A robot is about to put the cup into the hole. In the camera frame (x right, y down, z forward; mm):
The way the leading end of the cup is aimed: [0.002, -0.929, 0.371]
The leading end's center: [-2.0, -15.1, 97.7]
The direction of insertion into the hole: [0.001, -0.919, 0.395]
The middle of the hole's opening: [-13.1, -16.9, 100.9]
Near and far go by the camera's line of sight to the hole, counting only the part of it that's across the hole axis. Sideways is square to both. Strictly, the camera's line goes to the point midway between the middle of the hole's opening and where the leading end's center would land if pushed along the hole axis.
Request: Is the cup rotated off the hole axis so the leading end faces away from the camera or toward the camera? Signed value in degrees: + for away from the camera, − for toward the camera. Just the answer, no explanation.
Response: -2

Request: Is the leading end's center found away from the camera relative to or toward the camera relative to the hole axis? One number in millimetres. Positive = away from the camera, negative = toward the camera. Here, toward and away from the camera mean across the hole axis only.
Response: -3.2

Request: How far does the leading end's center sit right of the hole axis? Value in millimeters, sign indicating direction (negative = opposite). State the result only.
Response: 10.9

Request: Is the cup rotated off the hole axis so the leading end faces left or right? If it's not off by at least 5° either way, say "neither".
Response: neither
